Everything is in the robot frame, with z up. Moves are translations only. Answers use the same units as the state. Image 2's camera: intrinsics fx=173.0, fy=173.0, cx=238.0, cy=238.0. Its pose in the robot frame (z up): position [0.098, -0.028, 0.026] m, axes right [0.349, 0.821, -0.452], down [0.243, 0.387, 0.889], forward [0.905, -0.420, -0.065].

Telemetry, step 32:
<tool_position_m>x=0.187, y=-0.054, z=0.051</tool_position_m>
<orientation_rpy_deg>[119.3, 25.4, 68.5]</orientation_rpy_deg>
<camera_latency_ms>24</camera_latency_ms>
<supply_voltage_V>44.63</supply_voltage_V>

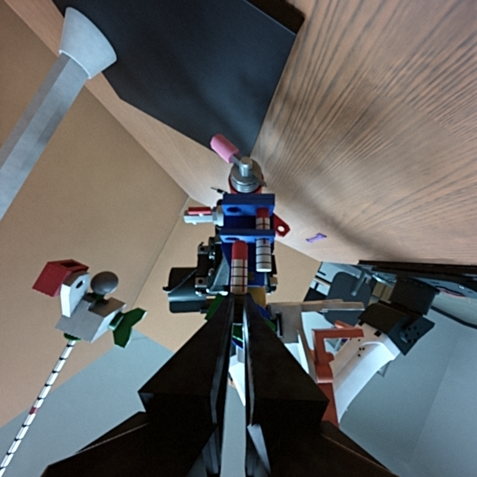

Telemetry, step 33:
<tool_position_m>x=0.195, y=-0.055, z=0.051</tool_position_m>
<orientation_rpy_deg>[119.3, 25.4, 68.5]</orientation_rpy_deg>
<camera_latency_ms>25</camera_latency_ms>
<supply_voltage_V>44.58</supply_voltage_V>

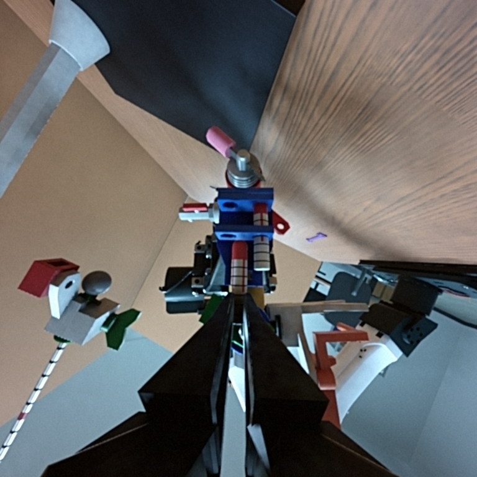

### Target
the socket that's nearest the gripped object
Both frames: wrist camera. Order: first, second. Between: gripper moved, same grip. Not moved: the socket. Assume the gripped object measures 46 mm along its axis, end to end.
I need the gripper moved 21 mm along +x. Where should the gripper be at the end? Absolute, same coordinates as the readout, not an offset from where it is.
x=0.216, y=-0.055, z=0.051

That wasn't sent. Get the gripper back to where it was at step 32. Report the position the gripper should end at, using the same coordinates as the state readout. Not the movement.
x=0.187, y=-0.054, z=0.051

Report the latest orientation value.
[119.3, 25.4, 68.5]
